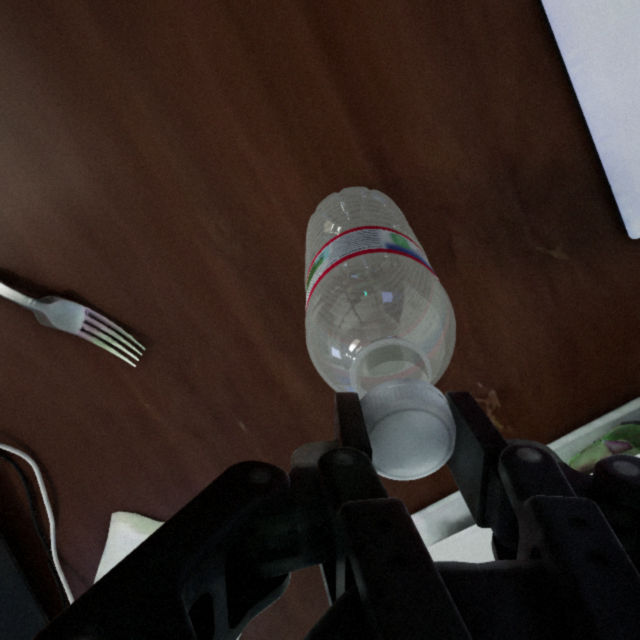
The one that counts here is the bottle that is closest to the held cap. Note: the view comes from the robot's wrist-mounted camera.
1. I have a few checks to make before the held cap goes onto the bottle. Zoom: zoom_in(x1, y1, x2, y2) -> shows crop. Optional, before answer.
zoom_in(280, 240, 480, 440)
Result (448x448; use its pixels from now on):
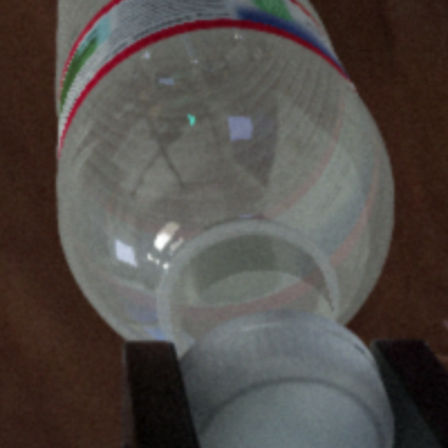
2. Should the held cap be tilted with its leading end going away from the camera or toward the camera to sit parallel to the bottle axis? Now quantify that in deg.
Away, 1.3°
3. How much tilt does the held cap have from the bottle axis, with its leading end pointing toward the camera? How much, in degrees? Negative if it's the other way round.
1.3
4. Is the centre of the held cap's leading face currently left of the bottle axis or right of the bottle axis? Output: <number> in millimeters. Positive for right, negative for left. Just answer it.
0
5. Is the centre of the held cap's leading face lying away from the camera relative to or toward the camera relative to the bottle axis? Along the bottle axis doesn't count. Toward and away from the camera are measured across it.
Toward
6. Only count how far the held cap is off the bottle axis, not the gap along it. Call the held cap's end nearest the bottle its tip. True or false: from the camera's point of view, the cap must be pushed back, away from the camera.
True
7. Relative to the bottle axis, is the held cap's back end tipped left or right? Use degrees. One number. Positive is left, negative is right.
-0.6
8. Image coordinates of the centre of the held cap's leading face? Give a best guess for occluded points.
(272, 400)
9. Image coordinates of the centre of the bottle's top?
(257, 339)
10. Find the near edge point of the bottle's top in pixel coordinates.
(240, 271)
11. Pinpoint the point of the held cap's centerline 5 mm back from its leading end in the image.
(278, 424)
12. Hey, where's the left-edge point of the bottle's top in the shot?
(179, 357)
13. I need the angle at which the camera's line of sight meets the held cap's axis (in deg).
37.3°
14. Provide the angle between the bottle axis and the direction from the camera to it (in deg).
33.3°
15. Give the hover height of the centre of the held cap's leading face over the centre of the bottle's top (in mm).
27 mm
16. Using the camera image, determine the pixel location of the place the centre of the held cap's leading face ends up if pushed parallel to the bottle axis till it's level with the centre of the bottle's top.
(246, 295)
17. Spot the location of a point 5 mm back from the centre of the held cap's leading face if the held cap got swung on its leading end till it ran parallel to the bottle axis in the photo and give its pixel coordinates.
(278, 423)
